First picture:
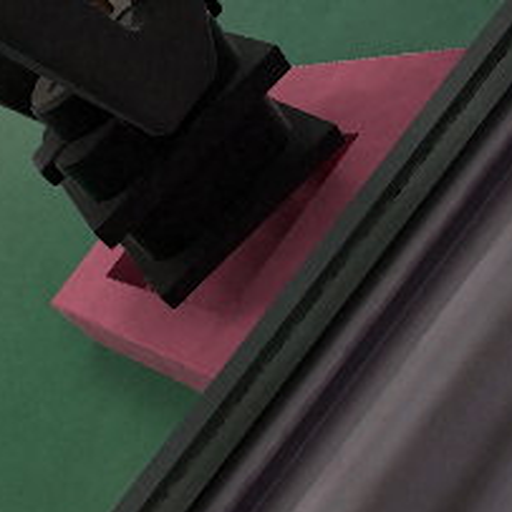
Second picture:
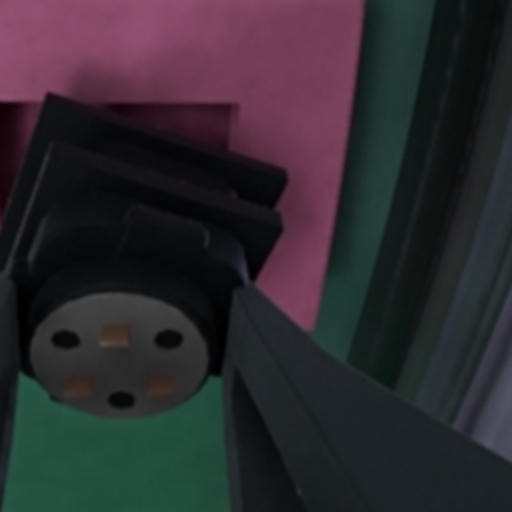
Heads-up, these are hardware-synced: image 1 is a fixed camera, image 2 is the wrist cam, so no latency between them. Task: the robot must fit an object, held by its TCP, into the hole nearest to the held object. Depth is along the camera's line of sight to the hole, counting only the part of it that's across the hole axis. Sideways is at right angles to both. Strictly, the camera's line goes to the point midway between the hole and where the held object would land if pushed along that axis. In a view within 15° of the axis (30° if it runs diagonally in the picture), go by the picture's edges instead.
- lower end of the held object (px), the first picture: (213, 192)
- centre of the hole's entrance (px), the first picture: (218, 212)
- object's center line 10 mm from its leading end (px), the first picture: (181, 155)
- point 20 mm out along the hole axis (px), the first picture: (159, 141)
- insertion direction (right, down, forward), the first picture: [0.59, 0.51, 0.62]
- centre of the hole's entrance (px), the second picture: (109, 204)
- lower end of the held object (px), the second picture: (130, 223)
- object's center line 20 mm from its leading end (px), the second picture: (124, 293)
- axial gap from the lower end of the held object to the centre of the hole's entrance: 0.6 cm
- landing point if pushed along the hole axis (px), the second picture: (130, 204)
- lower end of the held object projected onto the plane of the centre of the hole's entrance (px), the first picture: (230, 213)
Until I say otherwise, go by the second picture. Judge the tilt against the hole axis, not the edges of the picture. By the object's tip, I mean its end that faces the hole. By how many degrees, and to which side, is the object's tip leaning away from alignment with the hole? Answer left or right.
2 degrees, right
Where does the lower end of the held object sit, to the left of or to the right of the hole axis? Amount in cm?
0.4 cm right
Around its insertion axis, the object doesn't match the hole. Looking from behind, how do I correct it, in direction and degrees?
Counter-clockwise by 19°
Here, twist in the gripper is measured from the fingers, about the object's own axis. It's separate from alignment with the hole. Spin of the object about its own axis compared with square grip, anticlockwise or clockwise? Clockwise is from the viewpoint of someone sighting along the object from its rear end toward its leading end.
clockwise
